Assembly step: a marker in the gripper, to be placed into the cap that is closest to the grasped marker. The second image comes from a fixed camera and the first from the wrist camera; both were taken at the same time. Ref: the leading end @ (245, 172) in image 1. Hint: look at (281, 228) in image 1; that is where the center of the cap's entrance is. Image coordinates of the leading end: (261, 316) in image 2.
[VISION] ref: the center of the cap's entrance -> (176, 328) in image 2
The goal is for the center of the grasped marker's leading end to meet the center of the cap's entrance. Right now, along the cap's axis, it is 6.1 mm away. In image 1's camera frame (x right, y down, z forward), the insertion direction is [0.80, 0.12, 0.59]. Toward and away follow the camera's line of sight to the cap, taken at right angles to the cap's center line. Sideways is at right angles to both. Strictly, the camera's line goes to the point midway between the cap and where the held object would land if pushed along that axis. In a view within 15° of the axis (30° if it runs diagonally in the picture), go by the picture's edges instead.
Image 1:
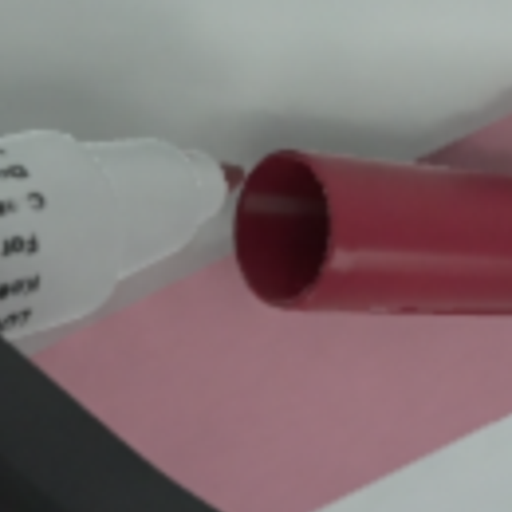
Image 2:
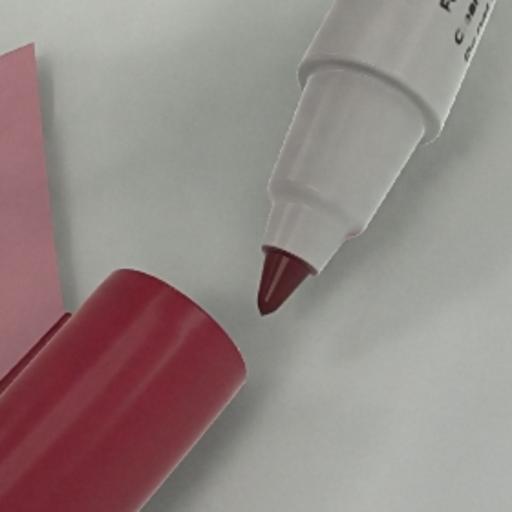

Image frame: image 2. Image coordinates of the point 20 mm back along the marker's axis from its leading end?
(347, 144)

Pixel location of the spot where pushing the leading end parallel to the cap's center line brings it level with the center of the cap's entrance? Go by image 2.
(224, 363)

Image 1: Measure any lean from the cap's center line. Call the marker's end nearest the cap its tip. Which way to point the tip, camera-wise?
Toward the camera.

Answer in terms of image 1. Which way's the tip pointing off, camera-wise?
Away from the camera.

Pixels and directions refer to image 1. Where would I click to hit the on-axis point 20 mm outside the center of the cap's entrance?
(113, 219)

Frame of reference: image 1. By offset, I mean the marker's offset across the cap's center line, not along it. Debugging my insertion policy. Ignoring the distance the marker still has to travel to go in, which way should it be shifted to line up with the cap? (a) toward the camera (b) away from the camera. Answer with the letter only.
b

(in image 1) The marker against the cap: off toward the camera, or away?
toward the camera

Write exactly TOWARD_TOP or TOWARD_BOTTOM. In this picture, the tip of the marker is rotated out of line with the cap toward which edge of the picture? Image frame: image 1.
TOWARD_TOP

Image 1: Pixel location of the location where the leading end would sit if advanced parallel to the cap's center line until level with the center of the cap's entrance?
(293, 176)

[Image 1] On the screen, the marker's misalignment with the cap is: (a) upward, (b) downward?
(a) upward

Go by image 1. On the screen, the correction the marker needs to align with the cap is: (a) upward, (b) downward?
(b) downward

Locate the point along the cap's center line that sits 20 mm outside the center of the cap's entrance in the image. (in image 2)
(292, 189)

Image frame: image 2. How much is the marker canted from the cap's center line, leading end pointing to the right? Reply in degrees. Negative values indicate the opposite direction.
+11

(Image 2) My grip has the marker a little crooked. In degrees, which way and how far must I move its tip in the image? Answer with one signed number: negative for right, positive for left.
11°
